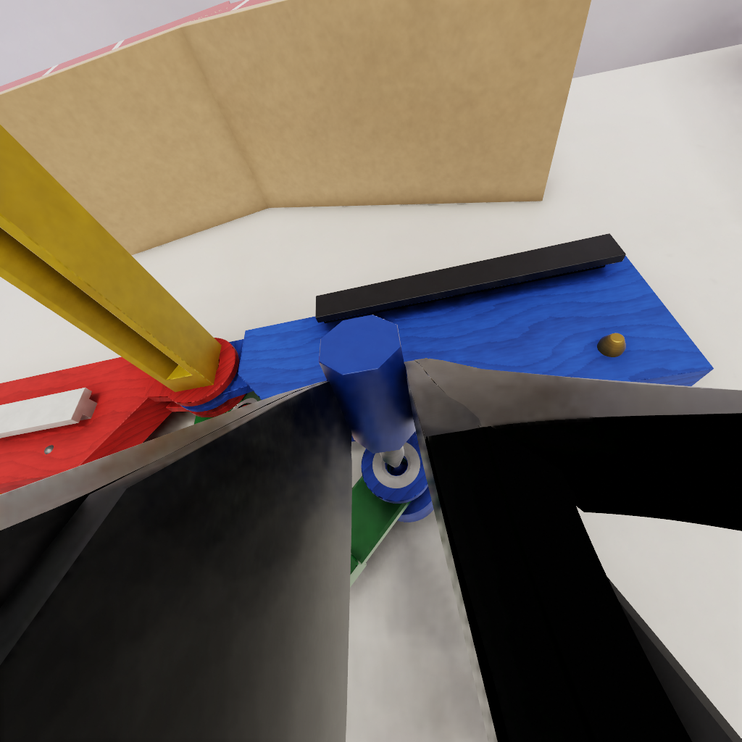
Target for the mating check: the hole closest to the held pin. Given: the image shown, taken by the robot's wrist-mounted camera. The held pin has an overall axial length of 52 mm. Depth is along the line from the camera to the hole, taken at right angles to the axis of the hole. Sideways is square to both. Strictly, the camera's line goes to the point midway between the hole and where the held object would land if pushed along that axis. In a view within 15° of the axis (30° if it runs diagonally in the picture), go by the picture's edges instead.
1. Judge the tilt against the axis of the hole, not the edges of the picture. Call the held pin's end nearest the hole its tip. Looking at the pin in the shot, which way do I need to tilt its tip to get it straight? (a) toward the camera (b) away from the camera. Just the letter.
b
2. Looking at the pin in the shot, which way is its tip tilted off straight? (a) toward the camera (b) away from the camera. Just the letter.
a
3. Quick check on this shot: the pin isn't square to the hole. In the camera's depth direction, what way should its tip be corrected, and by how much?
Away from the camera, 9°
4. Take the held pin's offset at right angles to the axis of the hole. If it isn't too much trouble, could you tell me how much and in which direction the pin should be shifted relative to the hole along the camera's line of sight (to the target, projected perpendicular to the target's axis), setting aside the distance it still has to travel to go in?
2.3 mm away from the camera
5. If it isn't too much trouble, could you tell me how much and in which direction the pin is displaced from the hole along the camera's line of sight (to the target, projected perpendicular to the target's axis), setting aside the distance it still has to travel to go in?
2.3 mm toward the camera
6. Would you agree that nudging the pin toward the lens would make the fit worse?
Yes
